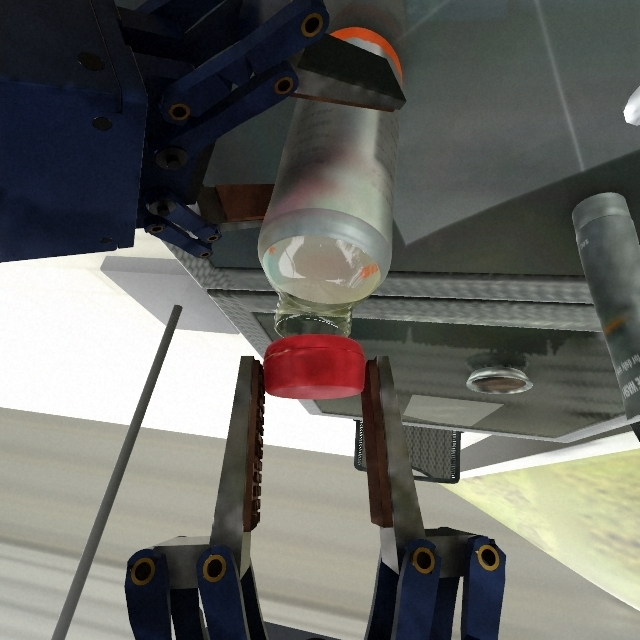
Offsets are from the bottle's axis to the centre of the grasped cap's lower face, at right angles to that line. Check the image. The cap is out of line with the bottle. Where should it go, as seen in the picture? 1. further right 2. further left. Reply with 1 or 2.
2
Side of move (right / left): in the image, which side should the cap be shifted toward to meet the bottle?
Left
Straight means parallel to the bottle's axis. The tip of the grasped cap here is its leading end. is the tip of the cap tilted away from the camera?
no
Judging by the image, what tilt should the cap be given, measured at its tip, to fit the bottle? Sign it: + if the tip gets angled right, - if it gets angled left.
9.6°
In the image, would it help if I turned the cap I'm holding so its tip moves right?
Yes
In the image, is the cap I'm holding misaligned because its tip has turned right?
No
